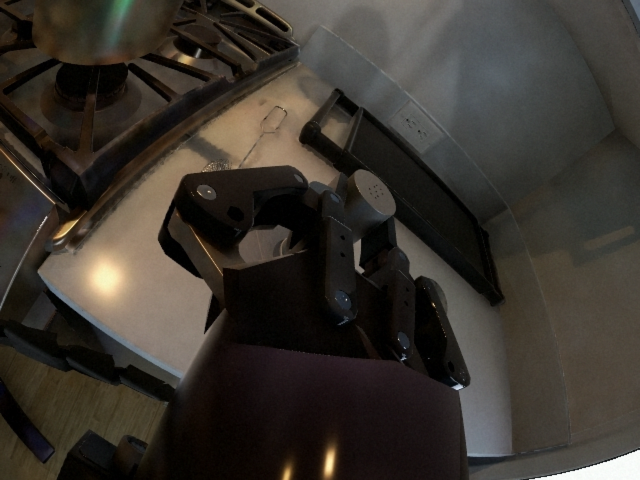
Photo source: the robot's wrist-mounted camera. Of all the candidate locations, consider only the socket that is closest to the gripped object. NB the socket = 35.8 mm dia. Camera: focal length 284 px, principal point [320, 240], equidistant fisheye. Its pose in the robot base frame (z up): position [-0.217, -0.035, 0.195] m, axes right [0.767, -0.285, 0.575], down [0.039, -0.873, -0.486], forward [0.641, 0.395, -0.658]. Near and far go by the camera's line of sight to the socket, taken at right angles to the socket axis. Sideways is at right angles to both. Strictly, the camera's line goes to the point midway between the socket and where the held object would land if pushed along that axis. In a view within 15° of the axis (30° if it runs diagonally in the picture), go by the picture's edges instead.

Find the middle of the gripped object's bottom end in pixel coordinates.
[299, 256]
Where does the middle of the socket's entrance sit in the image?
[294, 260]
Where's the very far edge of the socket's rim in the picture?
[307, 249]
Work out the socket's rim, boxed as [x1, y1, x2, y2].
[272, 238, 314, 282]
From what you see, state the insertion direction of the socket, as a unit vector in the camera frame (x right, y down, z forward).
[-0.58, 0.49, 0.66]
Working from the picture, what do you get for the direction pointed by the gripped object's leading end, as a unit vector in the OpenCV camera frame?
[-0.58, 0.49, 0.65]
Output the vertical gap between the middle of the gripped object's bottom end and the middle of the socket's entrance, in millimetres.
2.6 mm
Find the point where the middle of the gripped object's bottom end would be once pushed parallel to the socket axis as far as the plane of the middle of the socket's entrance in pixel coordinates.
[297, 258]
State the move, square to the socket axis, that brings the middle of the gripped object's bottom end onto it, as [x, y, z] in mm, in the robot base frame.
[-2.8, -1.4, 0.0]
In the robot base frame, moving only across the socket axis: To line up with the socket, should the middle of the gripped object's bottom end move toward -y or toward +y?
-y
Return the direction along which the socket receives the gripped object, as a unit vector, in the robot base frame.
[0.00, 0.00, -1.00]
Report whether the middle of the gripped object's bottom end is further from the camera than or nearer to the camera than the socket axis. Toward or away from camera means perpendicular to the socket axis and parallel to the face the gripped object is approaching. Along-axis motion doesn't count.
Further
